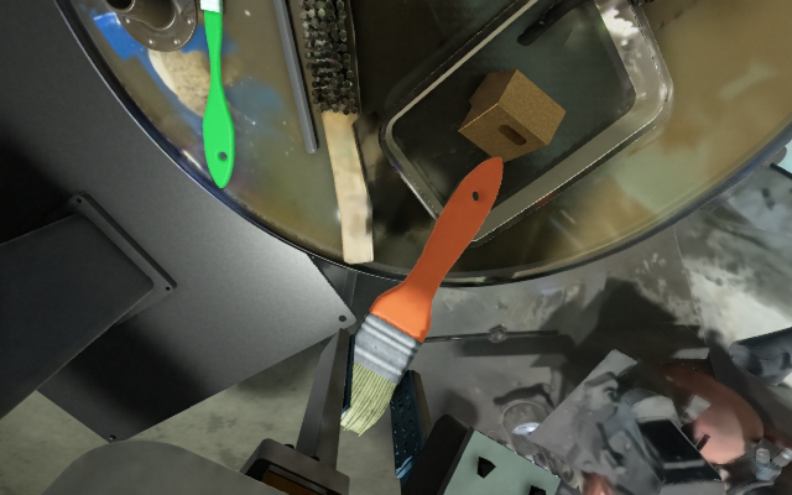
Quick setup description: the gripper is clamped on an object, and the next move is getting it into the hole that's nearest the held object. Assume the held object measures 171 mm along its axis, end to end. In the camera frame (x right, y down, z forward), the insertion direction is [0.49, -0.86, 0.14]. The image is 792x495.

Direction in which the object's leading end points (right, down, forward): [0.53, -0.84, 0.10]
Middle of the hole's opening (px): (512, 135)
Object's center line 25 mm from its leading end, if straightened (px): (478, 194)
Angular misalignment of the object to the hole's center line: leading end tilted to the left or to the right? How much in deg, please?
Right, 2 degrees
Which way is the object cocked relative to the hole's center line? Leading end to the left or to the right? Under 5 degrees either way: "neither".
neither
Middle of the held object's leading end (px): (498, 158)
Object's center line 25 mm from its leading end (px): (476, 194)
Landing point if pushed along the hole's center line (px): (510, 136)
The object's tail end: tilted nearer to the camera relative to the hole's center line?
No
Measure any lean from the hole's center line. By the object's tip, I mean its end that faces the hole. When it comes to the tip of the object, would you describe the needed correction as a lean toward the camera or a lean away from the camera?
Away
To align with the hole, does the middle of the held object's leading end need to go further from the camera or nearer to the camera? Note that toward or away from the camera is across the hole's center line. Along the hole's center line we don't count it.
Nearer
